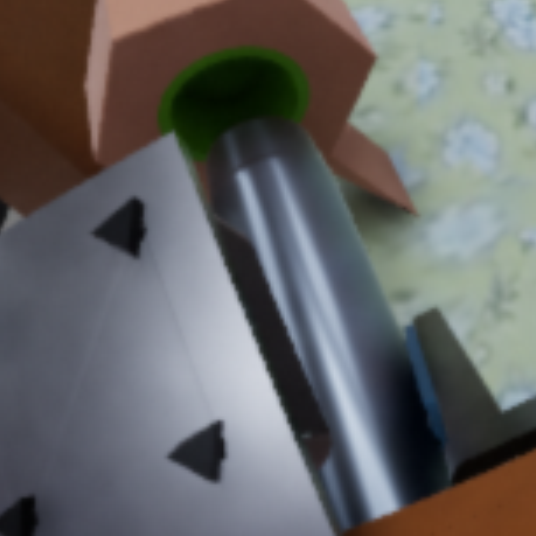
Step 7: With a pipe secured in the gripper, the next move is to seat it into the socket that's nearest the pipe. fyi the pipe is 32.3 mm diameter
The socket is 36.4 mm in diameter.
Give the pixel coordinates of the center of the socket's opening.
[235, 109]

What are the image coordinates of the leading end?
[257, 154]

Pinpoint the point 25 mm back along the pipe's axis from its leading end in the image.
[283, 224]

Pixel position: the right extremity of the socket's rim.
[298, 87]

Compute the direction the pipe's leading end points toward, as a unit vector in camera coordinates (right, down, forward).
[-0.27, -0.78, 0.56]

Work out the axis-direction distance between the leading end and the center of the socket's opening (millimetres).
13.1

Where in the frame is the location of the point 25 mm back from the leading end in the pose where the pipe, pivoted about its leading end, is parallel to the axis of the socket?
[282, 227]

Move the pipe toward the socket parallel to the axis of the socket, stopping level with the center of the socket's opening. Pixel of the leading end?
[246, 122]

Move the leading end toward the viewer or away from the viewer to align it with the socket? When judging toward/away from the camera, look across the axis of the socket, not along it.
toward

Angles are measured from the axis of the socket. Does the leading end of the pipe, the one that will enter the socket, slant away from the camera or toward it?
away

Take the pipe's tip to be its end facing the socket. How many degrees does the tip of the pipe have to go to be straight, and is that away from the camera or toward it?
2°, toward the camera

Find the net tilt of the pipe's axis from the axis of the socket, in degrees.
2
